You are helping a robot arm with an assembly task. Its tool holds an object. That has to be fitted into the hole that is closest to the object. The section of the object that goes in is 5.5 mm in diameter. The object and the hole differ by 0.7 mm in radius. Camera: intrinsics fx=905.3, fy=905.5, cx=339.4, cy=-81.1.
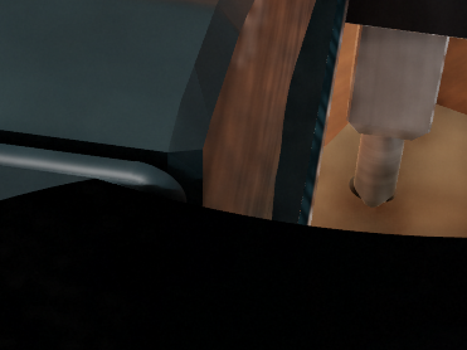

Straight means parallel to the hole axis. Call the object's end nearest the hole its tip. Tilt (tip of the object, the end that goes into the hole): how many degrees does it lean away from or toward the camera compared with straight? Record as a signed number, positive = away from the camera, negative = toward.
10°

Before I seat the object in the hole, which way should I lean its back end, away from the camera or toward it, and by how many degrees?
Away from the camera, by 10 degrees.

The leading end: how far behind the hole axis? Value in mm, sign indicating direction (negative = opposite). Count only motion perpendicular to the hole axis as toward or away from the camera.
-6.4
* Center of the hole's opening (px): [373, 187]
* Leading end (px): [371, 202]
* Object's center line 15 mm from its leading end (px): [387, 113]
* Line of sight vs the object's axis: 45°
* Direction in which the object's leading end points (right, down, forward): [-0.11, 0.88, 0.47]
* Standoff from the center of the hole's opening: 2.1 mm
